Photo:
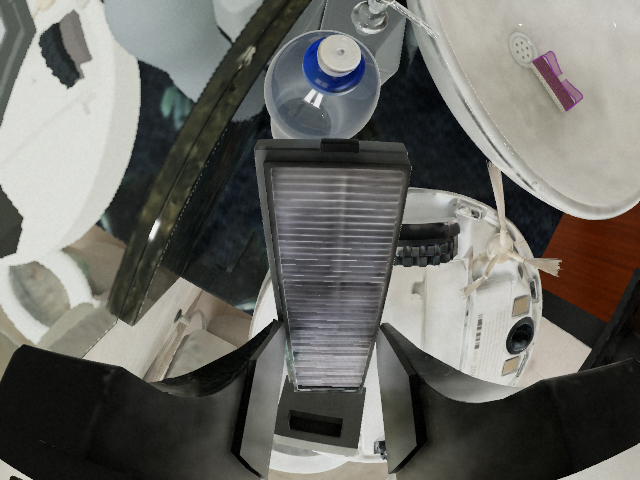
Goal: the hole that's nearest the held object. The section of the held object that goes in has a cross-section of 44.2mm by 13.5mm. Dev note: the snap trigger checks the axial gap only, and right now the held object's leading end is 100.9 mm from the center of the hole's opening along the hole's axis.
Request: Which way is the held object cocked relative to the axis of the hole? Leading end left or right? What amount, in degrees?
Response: 1° left
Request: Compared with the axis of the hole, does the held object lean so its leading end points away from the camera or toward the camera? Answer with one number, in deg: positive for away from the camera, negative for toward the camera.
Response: -1
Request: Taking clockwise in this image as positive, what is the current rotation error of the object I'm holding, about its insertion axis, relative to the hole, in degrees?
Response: -9°
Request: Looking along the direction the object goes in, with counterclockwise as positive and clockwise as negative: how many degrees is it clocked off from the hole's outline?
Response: 9°
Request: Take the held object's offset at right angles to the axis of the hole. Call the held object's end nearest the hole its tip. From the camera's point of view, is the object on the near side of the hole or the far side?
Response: The near side.
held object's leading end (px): (325, 384)
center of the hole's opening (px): (314, 423)
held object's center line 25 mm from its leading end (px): (325, 366)
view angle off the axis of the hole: 16°
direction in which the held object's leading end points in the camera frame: [0.00, 0.76, 0.65]
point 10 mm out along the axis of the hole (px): (313, 420)
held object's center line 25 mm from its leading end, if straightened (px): (325, 367)
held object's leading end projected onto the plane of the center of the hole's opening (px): (324, 427)
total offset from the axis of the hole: 10 mm
